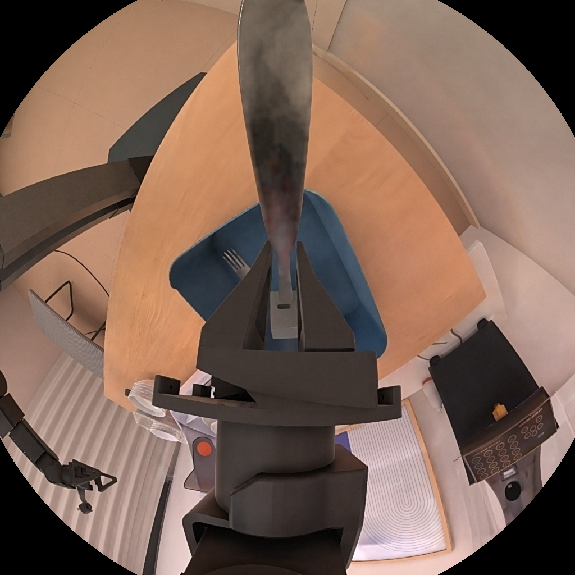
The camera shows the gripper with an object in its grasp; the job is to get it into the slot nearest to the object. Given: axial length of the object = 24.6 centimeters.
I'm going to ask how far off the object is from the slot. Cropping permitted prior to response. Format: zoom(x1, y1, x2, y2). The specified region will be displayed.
zoom(220, 240, 320, 340)
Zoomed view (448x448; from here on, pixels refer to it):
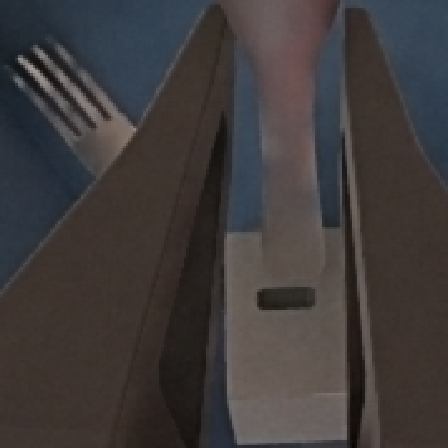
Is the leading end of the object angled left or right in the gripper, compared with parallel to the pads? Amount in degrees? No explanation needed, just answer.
left, 1°
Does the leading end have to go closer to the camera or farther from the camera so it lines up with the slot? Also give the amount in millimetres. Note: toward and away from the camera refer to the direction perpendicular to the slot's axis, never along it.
farther, 1.7 mm
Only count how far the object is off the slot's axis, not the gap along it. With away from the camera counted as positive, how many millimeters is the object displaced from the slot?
-1.7 mm
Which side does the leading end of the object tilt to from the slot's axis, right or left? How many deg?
right, 1°
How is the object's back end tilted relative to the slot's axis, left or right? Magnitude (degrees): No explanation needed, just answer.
left, 1°
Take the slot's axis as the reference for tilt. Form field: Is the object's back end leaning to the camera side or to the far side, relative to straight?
The back end leans 12° to the camera side.
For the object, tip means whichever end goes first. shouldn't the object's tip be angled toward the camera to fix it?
yes
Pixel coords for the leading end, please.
[294, 274]
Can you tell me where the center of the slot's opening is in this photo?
[286, 298]
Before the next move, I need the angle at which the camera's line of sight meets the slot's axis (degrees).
25°
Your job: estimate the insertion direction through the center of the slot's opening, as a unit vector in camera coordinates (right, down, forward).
[0.00, 0.49, 0.87]
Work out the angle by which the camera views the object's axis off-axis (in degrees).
14°
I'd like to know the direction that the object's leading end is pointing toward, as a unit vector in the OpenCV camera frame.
[0.00, 0.30, 0.95]
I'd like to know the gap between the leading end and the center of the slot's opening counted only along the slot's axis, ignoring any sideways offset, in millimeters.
17.3 mm
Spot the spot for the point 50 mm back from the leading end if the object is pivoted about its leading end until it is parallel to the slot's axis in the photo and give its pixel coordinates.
[292, 164]
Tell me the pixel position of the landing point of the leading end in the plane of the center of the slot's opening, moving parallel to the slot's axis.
[294, 304]
